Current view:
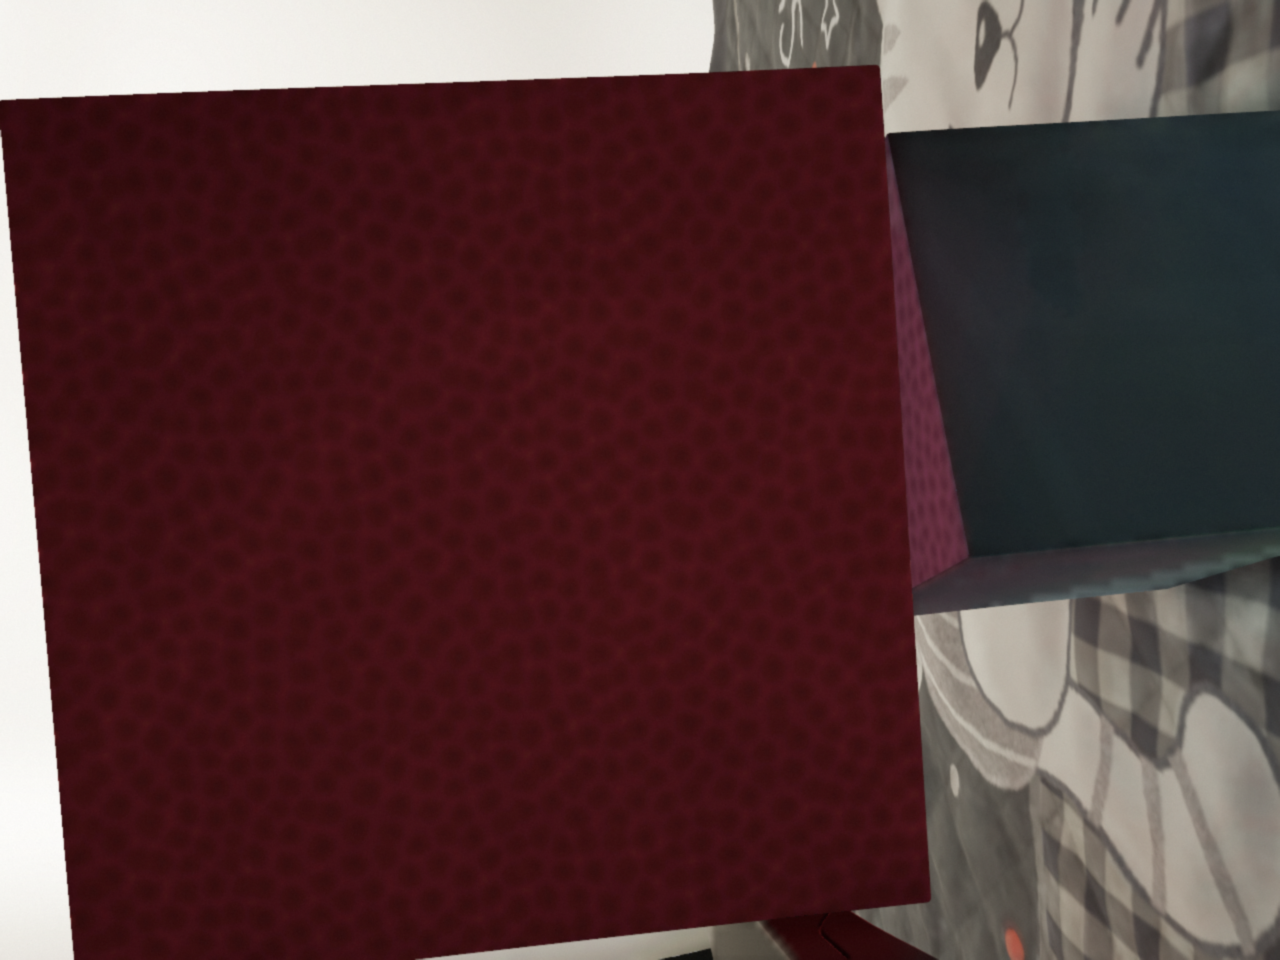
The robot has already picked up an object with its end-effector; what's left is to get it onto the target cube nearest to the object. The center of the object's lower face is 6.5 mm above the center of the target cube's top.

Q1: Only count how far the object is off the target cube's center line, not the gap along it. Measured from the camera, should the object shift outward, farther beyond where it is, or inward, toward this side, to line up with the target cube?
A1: Inward

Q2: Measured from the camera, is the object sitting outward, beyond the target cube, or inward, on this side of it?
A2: Outward

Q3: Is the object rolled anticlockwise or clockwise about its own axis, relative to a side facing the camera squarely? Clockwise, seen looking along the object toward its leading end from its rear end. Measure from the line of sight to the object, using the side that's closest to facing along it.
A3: Clockwise

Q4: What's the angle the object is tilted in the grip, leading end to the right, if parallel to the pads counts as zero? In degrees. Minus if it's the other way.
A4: 89

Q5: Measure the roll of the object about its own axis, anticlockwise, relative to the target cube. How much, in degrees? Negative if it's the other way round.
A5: -16

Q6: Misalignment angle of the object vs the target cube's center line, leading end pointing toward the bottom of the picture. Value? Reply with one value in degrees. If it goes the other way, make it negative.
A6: 1

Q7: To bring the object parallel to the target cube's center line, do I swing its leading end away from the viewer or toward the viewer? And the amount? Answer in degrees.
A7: Away, 1 deg

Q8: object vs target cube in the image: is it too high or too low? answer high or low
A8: low

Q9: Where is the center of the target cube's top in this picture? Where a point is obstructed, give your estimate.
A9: [860, 409]

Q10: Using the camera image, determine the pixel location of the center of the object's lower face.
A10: [806, 481]

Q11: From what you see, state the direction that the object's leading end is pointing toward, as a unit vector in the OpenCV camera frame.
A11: [0.99, -0.07, 0.09]

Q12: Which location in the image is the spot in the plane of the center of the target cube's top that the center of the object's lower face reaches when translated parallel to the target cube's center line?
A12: [844, 478]

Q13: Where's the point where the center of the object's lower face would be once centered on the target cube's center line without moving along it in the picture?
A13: [820, 413]
